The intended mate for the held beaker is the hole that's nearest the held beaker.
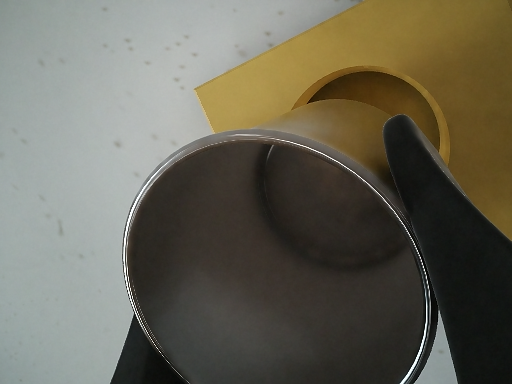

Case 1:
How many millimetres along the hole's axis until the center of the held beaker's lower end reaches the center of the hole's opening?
Unclear from nearly end-on: roughly 8 to 29 mm. A look from the side would help.
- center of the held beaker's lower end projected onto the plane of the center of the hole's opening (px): (342, 178)

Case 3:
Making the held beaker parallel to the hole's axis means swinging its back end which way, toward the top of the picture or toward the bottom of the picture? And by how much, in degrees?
8° up

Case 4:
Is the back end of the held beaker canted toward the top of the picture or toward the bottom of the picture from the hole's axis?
down

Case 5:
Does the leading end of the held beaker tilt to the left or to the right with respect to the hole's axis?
right

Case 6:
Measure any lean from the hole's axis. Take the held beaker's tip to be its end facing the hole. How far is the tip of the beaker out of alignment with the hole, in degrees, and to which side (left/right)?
7 degrees, right
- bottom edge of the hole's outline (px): (358, 230)
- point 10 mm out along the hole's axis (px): (361, 152)
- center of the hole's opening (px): (361, 150)
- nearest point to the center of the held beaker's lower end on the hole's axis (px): (359, 155)
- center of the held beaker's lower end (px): (338, 186)
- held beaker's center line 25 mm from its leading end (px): (322, 209)

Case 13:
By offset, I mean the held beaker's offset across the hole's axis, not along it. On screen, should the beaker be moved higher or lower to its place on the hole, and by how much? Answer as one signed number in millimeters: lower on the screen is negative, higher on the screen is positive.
+11.1 mm
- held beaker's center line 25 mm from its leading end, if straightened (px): (331, 199)
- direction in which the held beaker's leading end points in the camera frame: [0.35, -0.29, 0.89]
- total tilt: 10°
